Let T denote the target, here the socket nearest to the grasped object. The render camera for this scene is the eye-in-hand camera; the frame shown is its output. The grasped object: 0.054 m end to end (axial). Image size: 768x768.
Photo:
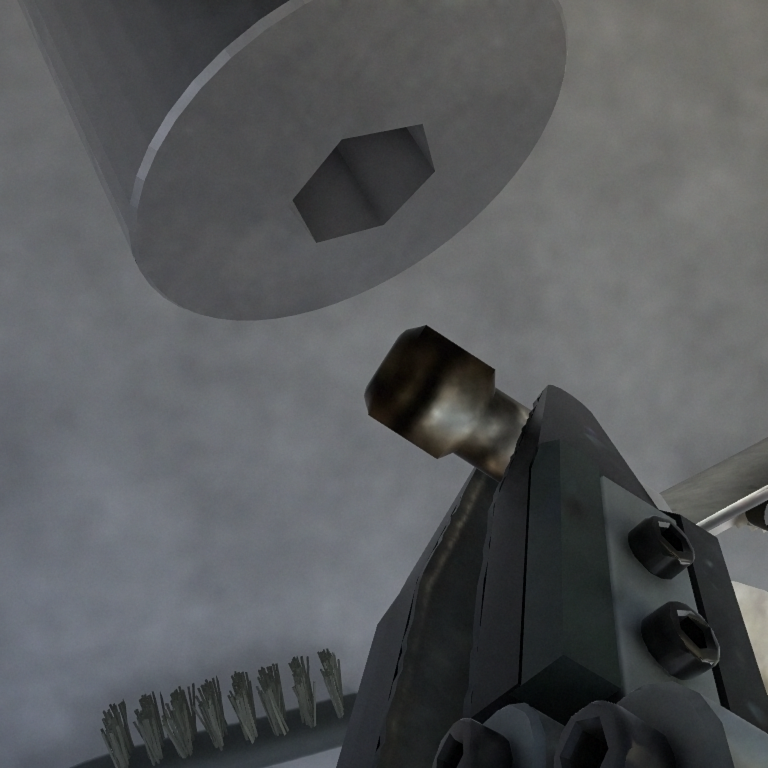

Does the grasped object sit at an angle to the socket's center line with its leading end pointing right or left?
left
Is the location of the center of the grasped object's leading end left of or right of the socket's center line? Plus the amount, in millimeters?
left, 10.1 mm
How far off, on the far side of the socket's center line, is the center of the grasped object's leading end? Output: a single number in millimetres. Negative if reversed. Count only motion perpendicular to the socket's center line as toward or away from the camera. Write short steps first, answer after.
Leading end at [382, 361], socket at [365, 187]
Gap along the axis ≈ 16.4 mm
Pushed straight in, it lands at [334, 275]
Its miss has a component of 58.5 px away from the camera
Scale that way ≈ 3.39 px/mm
Offset = 58.5 / 3.39 = 17.3 mm
Final answer: +17.3
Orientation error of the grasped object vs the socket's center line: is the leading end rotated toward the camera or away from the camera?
toward
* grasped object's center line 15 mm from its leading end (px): [465, 414]
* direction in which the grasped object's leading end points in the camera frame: [-0.84, -0.54, -0.03]
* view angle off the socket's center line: 59°
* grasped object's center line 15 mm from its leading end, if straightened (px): [430, 446]
